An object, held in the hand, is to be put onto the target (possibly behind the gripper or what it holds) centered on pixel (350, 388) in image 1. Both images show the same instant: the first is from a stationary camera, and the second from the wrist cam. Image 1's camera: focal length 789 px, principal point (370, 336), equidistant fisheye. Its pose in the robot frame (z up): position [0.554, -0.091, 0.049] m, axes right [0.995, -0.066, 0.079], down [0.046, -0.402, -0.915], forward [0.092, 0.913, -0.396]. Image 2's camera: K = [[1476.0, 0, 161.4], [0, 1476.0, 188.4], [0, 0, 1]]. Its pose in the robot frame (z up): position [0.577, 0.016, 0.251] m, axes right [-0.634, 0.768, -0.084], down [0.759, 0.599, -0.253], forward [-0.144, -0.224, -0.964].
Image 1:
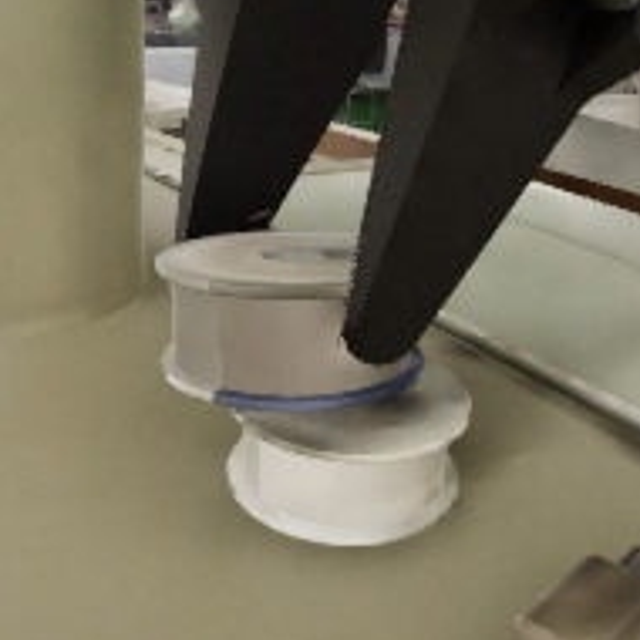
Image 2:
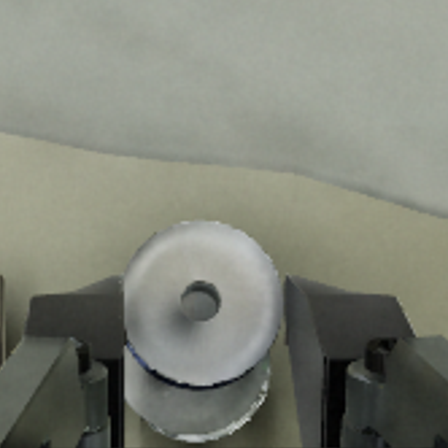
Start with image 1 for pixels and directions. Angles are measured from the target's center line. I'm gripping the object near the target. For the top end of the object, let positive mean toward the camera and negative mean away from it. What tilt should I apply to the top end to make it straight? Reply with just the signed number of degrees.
6

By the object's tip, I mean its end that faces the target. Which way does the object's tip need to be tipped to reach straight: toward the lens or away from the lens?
Away from the lens, by 6°.

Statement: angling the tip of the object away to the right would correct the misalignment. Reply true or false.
false

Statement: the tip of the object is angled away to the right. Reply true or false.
true

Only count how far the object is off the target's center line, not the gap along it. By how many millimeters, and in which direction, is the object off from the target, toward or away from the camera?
3.4 mm toward the camera

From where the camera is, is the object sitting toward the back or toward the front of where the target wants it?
front
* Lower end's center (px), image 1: (292, 362)
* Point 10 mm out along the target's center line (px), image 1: (357, 299)
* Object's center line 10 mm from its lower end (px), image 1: (292, 261)
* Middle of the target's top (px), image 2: (191, 356)
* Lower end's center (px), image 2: (197, 311)
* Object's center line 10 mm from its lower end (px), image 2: (200, 302)
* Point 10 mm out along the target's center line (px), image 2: (187, 347)
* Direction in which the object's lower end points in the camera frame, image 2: [-0.02, 0.22, 0.98]
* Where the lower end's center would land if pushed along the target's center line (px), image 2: (199, 315)
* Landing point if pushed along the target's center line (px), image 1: (291, 401)

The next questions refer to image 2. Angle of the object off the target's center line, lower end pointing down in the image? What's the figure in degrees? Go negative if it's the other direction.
-2

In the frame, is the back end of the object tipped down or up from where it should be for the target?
down
